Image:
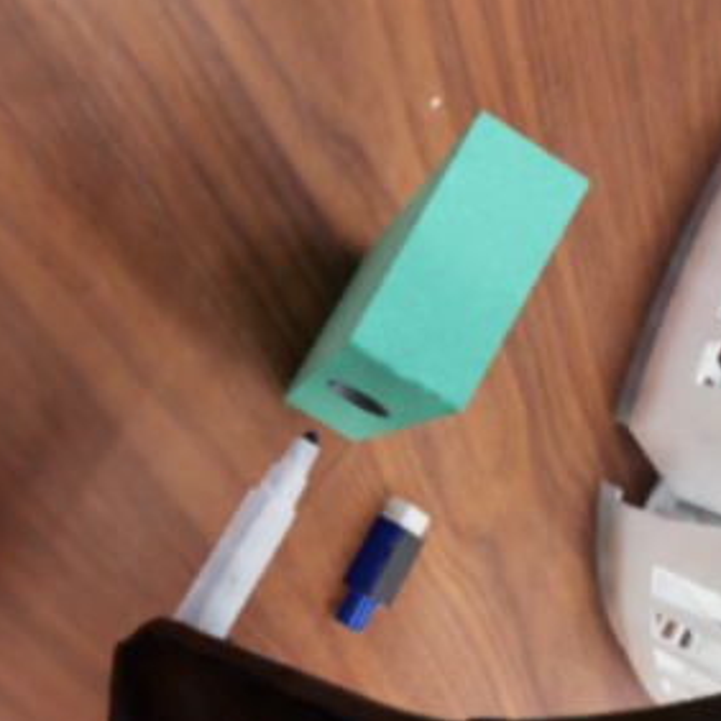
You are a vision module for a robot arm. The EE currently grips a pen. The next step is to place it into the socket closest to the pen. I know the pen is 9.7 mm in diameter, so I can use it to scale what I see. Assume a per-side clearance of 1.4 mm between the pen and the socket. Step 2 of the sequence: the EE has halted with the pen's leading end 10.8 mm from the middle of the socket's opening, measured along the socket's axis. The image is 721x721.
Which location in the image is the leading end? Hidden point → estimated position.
(313, 432)
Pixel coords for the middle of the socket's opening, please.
(358, 399)
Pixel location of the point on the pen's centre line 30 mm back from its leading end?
(232, 570)
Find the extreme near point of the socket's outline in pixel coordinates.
(362, 394)
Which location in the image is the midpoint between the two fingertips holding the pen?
(205, 620)
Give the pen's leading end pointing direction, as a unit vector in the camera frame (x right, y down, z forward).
[0.50, -0.85, 0.16]
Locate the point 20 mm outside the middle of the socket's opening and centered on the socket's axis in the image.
(308, 487)
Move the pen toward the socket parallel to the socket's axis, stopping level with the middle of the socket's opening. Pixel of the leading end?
(341, 384)
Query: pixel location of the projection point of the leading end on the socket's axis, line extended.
(331, 446)
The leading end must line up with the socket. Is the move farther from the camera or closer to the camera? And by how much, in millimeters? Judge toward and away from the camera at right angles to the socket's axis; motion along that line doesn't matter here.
Can't tell exactly from this view: somewhere between 5.0 mm closer and 6.0 mm farther. I'd look again from closer, or from another side.
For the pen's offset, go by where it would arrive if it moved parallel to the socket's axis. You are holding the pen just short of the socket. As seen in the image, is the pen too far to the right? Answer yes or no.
No
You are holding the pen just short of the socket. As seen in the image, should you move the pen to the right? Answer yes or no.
Yes
